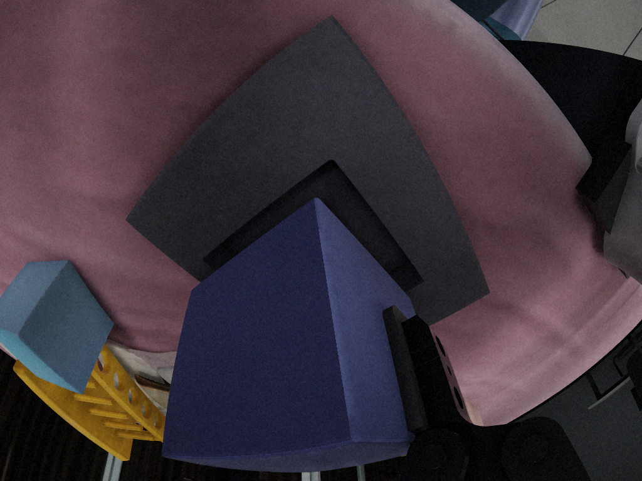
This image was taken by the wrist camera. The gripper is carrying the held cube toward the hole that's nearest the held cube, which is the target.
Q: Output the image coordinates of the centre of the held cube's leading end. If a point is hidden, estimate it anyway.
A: (305, 296)
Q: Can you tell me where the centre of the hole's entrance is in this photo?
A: (317, 272)
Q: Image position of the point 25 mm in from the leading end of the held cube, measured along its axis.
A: (310, 348)
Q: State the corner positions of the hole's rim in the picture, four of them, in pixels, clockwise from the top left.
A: (201, 259), (332, 158), (424, 281), (309, 338)
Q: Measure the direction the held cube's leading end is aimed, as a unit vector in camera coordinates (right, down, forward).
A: [-0.10, -0.64, 0.76]
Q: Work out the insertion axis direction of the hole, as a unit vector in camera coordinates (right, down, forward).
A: [-0.03, -0.59, 0.80]
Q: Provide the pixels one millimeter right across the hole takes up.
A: 2.4
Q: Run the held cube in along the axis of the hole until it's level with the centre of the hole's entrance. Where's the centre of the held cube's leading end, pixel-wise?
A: (306, 286)
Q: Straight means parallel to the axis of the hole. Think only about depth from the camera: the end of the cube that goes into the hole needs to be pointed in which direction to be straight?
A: Away from the camera
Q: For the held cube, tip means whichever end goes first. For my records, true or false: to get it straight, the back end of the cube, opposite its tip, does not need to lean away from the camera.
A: True
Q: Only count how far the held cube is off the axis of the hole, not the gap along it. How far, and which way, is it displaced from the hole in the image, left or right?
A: 5.1 mm left
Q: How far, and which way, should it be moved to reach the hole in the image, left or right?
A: 5.1 mm right
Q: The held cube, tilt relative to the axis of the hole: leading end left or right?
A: Left
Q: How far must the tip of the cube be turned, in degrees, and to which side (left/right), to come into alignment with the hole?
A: 4 degrees, right
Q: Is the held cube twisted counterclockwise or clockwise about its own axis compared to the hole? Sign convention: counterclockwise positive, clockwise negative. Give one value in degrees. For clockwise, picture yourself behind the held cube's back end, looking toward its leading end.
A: 0
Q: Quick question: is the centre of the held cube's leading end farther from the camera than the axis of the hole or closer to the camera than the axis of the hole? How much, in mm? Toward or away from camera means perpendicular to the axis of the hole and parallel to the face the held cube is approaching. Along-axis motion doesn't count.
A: 7.9 mm farther
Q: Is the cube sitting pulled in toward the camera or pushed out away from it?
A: Pushed out away from the camera, 7.9 mm.
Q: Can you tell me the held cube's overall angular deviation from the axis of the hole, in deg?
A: 5
